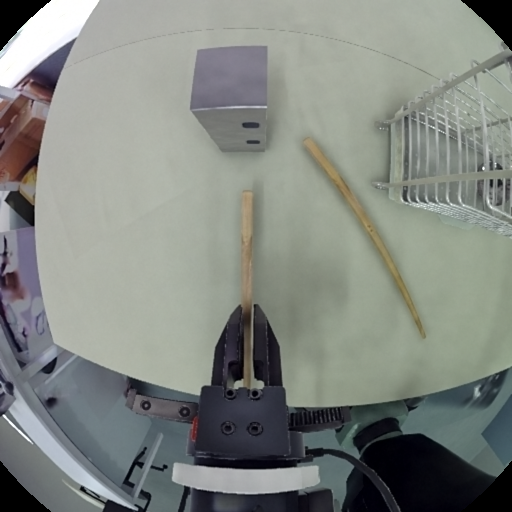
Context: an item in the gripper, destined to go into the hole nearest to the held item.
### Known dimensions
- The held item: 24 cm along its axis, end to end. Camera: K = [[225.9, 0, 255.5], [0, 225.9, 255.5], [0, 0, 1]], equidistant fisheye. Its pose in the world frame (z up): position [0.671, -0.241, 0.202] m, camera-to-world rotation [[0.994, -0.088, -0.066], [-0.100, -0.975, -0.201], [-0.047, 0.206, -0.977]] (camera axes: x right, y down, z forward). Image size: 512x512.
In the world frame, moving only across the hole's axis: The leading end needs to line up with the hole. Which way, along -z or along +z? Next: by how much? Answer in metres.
Hard to tell from this view: somewhere between 0.0100 m -z and 0.0000 m. I'd look again from closer, or from another side.

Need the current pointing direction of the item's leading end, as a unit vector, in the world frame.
[0.11, 0.99, -0.02]

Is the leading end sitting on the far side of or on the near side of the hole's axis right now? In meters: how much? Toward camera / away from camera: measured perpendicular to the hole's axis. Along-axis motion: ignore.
Unclear from this view: probably between 0.0040 m to the near side and 0.0070 m to the far side. A closer look or another angle would help.

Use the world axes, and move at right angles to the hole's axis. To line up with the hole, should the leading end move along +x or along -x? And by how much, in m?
+x, 0.0029 m

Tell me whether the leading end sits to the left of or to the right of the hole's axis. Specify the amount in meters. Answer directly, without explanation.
Left, 0.0030 m

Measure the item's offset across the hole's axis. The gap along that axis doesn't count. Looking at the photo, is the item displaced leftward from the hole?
Yes

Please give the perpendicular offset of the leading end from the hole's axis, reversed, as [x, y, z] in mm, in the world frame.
[2.9, -0.3, -1.9]
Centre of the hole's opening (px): (253, 142)
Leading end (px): (247, 190)
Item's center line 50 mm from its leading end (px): (246, 264)
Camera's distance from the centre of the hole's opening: 16.0 cm
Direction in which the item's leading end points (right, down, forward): [0.01, -0.98, -0.19]
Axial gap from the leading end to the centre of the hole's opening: 0.0343 m
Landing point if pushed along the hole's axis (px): (248, 141)
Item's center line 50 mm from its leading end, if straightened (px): (246, 264)
